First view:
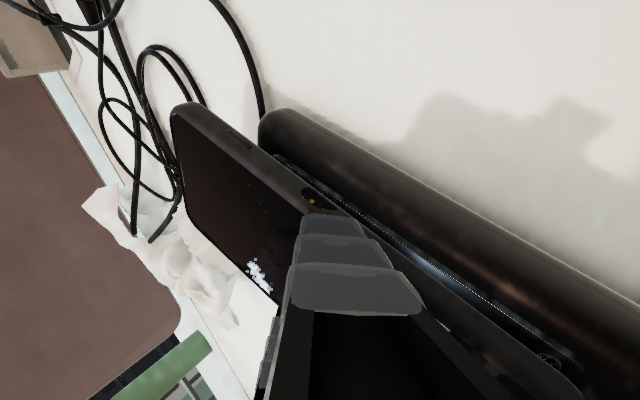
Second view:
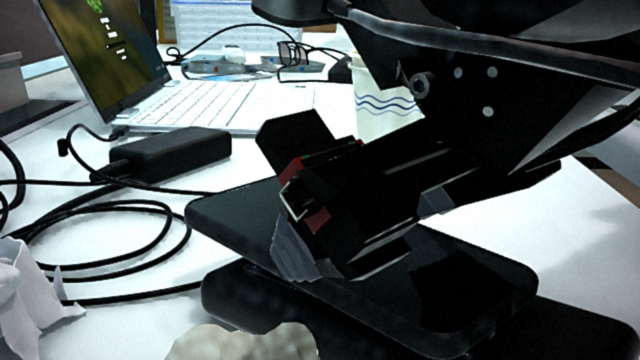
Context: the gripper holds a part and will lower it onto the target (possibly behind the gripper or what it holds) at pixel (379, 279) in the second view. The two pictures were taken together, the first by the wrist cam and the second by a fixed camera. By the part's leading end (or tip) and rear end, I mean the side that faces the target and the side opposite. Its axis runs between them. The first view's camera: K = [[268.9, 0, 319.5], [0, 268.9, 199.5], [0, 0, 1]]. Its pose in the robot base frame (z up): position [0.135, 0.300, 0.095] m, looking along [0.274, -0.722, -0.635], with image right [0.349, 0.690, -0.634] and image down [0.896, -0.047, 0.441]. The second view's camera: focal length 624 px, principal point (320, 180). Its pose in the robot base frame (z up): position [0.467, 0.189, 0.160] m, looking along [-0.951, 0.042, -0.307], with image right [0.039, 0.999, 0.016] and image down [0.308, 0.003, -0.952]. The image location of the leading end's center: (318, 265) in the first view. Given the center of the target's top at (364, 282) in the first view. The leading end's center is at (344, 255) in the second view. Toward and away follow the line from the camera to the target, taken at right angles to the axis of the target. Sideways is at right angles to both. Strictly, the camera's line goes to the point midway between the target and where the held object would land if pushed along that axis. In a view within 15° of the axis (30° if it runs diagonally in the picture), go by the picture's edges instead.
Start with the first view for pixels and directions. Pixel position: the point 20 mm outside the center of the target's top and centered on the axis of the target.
(336, 316)
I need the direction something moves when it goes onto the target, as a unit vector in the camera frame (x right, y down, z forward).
[0.63, -0.44, 0.63]
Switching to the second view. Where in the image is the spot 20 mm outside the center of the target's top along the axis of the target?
(381, 240)
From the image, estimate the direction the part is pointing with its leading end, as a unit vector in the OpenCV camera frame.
[-0.05, 0.93, 0.35]
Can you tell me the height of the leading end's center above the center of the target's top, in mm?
7.1
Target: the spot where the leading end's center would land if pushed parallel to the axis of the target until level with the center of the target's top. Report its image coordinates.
(344, 268)
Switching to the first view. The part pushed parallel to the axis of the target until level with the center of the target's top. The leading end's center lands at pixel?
(328, 256)
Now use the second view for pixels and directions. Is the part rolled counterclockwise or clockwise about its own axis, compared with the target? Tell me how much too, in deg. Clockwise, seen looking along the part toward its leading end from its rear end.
6° clockwise
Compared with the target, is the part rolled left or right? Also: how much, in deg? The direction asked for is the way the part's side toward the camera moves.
6° left
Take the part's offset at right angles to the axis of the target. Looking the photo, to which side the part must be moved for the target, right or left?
Right
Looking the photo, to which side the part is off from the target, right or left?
Left
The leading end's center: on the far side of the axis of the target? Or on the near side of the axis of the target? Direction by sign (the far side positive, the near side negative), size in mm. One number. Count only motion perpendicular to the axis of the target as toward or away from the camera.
+9.5
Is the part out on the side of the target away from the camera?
Yes
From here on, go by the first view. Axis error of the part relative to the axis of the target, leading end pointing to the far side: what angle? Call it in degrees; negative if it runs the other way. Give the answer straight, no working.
0
